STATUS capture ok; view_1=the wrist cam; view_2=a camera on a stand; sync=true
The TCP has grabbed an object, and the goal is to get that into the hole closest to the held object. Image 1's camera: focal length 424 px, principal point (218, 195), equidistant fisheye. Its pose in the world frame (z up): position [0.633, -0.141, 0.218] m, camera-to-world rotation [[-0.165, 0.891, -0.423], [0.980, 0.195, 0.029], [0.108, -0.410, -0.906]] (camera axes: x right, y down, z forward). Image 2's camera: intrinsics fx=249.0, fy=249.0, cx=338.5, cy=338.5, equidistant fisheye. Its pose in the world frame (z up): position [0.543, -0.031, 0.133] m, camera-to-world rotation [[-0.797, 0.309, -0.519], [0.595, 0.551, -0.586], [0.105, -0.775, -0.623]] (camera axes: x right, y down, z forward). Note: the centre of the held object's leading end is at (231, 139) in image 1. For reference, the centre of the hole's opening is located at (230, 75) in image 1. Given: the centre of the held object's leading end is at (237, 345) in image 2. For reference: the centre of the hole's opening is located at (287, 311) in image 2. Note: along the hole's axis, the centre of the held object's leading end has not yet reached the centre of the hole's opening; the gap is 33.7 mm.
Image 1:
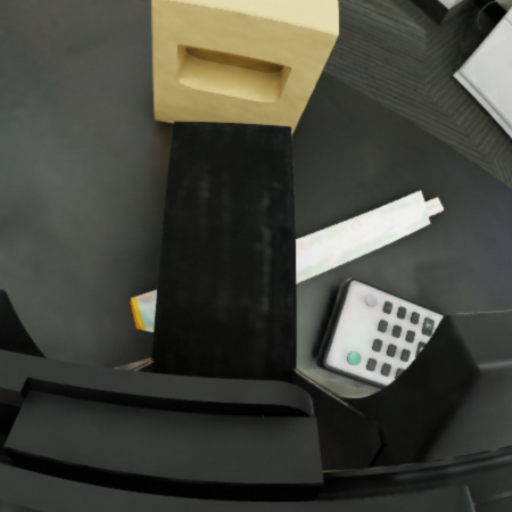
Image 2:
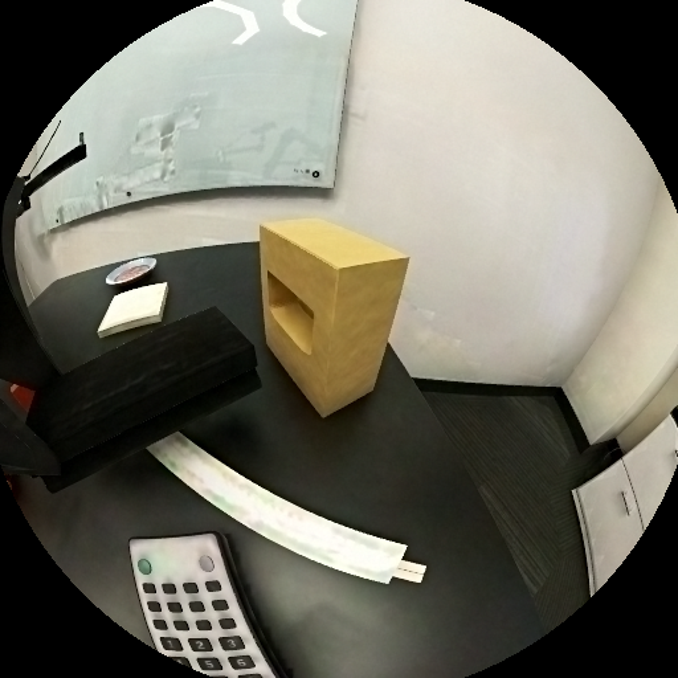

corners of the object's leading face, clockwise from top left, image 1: (173, 119), (291, 124), (283, 157), (179, 153)
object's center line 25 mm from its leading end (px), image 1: (230, 186)
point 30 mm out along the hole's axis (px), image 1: (221, 122)
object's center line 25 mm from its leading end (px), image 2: (195, 363)
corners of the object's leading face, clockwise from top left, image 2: (215, 304), (255, 343), (266, 393), (225, 346)
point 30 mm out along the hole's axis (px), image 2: (238, 326)
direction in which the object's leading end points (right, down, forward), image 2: [0.72, -0.36, 0.59]
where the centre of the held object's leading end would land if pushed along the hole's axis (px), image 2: (292, 326)
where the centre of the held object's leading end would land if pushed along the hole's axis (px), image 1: (241, 86)
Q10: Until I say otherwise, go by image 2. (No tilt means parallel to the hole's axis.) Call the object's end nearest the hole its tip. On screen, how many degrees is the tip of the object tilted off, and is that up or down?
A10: 4°, up
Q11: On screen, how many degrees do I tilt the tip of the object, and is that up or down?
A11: 4°, down
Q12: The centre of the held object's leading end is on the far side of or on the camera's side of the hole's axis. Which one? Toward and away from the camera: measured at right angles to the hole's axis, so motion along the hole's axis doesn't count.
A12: camera's side
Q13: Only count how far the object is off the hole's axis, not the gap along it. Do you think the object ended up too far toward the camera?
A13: Yes
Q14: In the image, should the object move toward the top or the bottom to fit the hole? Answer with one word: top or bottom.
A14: top
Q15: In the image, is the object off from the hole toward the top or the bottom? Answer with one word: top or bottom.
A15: bottom
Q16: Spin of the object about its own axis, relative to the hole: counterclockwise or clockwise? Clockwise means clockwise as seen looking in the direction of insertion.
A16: counterclockwise
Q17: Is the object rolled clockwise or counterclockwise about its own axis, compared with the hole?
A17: counterclockwise
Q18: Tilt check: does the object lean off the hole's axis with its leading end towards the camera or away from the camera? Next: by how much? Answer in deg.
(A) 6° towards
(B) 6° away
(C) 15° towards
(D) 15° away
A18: B
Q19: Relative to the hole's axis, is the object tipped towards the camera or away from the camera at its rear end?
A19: towards
